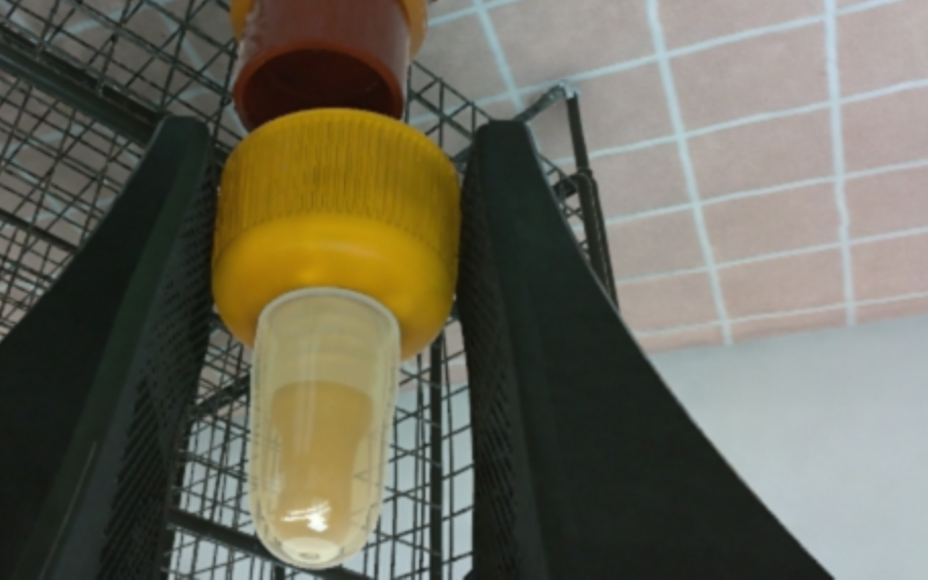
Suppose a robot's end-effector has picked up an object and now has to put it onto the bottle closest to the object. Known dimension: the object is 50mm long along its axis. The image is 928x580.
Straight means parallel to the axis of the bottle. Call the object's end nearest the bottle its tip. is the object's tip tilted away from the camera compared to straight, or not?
yes
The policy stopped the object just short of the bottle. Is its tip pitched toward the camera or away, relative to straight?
Its tip is pitched away from the camera.
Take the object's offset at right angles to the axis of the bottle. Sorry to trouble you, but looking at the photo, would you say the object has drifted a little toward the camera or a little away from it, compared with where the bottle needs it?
away
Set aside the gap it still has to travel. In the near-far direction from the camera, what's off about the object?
It's too far from the camera.
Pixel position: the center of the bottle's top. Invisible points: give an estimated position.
(318, 106)
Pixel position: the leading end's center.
(339, 194)
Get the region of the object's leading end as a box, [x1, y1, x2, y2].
[221, 105, 461, 268]
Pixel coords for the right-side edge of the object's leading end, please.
(459, 204)
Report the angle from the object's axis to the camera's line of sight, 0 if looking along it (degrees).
48 degrees
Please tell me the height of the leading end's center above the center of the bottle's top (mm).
11.8 mm
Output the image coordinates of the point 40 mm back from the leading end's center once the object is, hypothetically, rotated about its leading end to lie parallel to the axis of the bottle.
(318, 478)
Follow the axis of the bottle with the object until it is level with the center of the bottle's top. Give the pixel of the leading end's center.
(344, 131)
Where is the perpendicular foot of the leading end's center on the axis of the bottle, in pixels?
(311, 169)
